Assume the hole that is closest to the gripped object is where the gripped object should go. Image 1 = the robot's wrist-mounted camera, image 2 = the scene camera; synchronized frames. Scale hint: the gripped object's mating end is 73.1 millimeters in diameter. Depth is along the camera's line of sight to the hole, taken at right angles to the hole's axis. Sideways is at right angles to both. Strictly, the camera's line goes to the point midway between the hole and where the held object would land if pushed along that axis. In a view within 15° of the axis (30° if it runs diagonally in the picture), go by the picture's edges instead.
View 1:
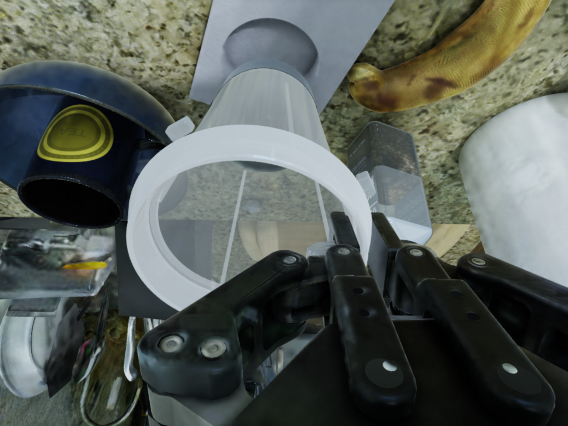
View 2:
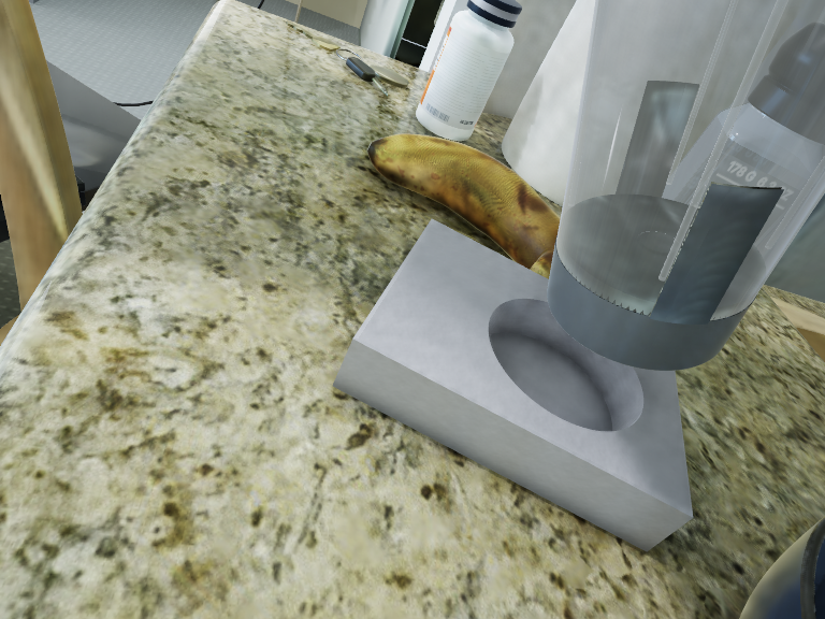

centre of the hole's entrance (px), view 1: [269, 66]
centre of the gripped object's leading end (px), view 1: [266, 107]
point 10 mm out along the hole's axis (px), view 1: [269, 74]
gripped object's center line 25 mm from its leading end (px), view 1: [265, 121]
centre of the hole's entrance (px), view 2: [566, 358]
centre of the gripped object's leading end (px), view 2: [633, 308]
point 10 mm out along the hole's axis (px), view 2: [578, 343]
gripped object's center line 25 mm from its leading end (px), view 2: [652, 259]
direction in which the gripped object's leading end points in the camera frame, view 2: [-0.04, 0.75, 0.66]
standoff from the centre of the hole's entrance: 35 mm
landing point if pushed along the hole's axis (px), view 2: [586, 364]
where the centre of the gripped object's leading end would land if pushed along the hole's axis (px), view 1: [269, 77]
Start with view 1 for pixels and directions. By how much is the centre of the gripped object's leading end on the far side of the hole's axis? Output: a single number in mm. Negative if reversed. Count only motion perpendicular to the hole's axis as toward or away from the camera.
10
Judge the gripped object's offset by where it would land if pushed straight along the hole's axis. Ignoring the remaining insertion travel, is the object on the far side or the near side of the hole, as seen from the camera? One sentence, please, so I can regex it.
It is on the far side.
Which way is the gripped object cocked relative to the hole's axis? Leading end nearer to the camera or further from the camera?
further
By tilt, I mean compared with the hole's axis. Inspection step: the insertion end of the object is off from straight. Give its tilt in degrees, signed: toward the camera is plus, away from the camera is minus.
-18.9°
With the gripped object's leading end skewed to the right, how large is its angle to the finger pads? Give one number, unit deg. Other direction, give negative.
-0.4
